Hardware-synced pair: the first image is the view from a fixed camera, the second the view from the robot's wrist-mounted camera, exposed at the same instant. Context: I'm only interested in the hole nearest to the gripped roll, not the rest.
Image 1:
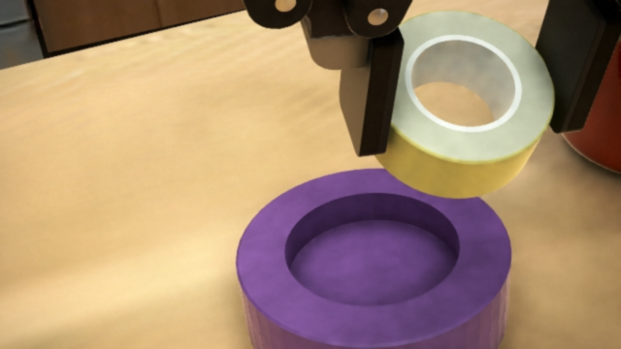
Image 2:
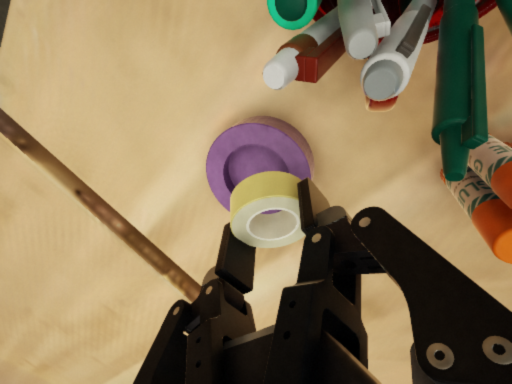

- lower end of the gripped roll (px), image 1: x=446, y=122
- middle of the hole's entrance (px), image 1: x=371, y=244
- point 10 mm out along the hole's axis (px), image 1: x=369, y=217
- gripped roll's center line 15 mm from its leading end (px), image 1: x=460, y=89
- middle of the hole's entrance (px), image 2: x=255, y=177
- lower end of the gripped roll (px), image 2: x=269, y=199
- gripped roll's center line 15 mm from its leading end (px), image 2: x=272, y=220
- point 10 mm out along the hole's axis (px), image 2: x=251, y=183
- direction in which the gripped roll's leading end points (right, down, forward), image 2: [-0.07, -0.72, 0.69]
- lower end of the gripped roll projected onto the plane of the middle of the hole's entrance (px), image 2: x=283, y=172
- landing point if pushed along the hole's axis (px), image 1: x=446, y=246

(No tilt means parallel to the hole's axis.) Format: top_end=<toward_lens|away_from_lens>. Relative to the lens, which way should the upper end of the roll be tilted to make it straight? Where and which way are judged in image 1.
top_end=away_from_lens

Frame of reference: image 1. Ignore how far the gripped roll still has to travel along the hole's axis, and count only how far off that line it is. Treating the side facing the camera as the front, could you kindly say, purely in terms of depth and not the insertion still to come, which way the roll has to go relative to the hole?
Toward the back

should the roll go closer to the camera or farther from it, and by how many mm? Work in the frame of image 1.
farther from the camera, 1 mm

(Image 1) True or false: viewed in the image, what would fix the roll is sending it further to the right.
False

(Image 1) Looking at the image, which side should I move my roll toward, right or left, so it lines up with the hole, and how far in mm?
Left, 22 mm

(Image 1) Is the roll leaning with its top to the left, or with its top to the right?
Top to the right

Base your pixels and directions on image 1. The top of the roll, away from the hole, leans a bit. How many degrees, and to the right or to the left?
11.1° to the right

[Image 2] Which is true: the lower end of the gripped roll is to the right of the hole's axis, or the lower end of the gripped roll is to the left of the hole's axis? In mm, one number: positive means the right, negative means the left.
21

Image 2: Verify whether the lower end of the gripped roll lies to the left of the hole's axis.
no

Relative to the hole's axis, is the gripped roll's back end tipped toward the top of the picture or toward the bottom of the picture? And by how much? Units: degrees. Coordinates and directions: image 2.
down, 18.8 degrees

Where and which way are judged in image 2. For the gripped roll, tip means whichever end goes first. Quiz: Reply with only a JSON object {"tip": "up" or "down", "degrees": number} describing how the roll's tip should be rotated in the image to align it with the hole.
{"tip": "down", "degrees": 18.8}
